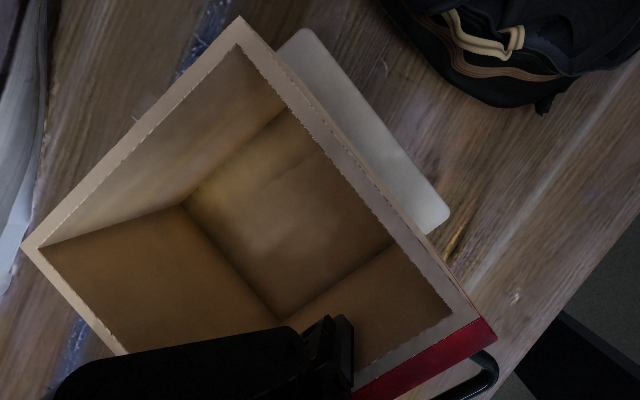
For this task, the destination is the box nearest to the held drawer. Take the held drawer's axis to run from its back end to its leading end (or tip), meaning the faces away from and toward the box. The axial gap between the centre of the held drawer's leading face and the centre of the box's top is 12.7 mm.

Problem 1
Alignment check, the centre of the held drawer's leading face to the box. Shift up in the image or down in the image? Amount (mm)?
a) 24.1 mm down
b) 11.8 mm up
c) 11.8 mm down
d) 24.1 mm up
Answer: b

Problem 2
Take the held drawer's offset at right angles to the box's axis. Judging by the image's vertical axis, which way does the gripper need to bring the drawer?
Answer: Up

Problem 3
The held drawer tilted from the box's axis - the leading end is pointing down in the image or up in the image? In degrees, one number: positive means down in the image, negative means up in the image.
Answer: 1

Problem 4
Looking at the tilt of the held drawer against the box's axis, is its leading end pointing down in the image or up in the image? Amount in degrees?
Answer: down, 1°

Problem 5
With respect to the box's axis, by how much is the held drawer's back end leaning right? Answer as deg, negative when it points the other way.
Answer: -7

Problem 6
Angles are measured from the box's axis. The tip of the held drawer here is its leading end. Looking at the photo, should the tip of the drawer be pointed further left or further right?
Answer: It should be pointed further left.

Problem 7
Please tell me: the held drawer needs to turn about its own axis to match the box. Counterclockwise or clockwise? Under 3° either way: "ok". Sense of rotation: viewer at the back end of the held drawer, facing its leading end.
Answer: ok

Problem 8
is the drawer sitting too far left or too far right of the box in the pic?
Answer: too far right

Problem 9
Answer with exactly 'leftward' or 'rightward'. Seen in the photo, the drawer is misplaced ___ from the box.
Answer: rightward

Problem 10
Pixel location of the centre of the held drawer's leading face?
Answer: [295, 222]

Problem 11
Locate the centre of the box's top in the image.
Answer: [293, 199]

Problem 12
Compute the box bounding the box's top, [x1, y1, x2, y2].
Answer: [131, 21, 455, 342]

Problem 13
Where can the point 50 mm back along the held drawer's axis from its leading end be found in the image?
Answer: [271, 249]

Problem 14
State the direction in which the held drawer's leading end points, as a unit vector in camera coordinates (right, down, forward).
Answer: [0.14, -0.18, 0.97]

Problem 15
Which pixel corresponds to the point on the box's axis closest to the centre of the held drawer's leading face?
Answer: [291, 203]

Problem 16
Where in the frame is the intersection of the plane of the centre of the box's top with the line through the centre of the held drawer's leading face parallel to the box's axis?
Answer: [296, 217]
